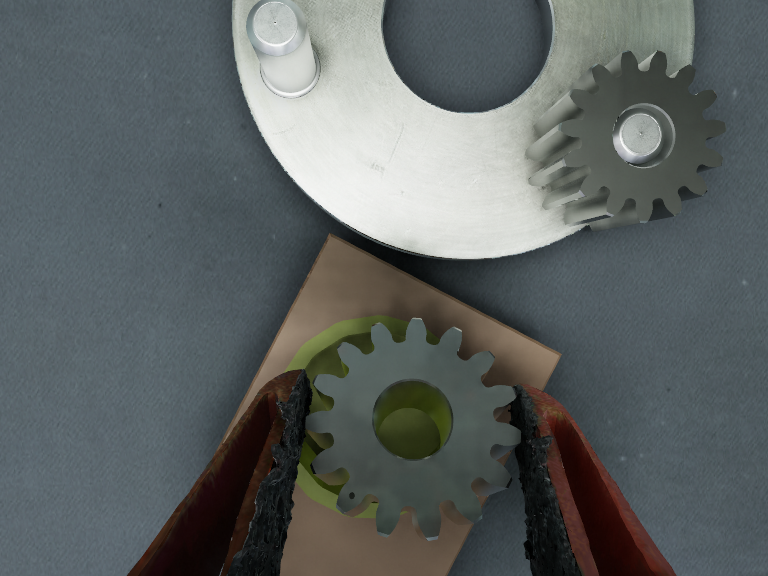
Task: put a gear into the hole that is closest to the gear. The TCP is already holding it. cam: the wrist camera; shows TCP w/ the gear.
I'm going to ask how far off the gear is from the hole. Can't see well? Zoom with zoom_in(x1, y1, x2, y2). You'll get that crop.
zoom_in(180, 126, 630, 576)
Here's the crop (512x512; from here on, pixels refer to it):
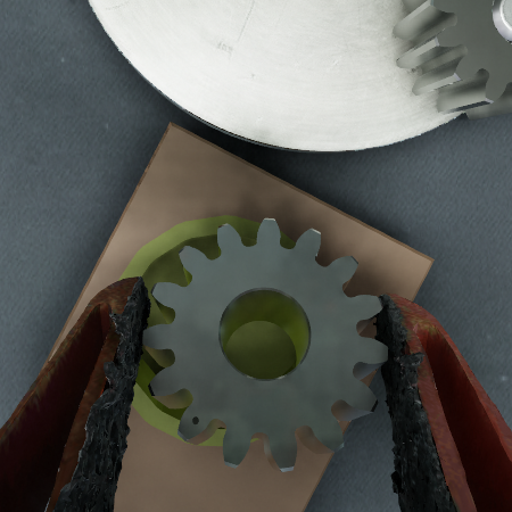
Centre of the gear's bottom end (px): (260, 357)
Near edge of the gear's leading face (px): (238, 262)
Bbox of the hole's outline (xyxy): [123, 234, 319, 429]
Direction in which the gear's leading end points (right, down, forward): [0.02, 0.44, 0.90]
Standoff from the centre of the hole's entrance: 12.4 mm
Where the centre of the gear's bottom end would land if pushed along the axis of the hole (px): (255, 339)
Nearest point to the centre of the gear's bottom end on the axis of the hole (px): (224, 348)
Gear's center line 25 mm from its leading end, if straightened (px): (275, 406)
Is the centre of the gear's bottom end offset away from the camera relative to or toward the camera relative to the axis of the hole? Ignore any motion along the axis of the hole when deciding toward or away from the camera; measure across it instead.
Away
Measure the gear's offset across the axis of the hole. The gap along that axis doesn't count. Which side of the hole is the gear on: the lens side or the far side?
the far side
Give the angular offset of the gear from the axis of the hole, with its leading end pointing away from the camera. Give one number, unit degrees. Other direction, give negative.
27.5
